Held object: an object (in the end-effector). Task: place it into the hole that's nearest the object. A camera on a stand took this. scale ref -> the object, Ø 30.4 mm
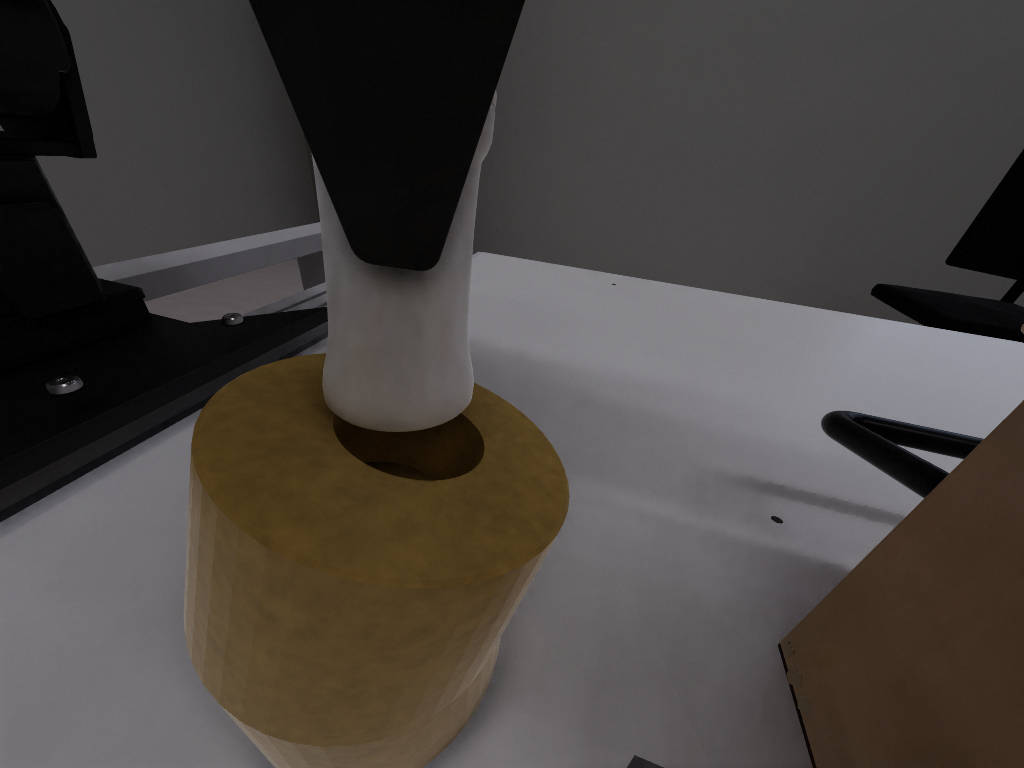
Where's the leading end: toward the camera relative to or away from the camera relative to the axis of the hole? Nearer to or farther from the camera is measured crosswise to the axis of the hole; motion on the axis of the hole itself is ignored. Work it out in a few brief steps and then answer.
Leading end at (402, 394), hole at (414, 429)
Gap along the axis ≈ 3.7 mm
Pushed straight in, it lands at (398, 409)
Its miss has a component of 15.3 px away from the camera
Scale that way ≈ 2.48 px/mm
Offset = 15.3 / 2.48 = 6.2 mm
So: away
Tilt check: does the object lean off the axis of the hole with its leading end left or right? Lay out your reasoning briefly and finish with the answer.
Leading end at (402, 394)
20 mm back along its center line: (401, 304)
If it were straight, that would be at (426, 308)
The difference has a component of 25.2 px left
At about 5.35 px/mm, that's 25.2 / 5.35 = 4.7 mm
Its tail end leans asin(4.7 / 20) = 14° that way, so its leading end points right
So: right
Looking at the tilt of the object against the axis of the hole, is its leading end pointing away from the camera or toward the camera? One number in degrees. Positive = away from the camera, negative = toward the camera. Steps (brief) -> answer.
If it were straight, the object would be seen about 62° from end-on
It's seen about 60° from end-on
Its tail end leans 62 - 60 = 2° toward the camera, so its leading end points away from the camera
So: 2
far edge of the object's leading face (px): (411, 365)
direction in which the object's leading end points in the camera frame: [-0.13, 0.88, 0.45]
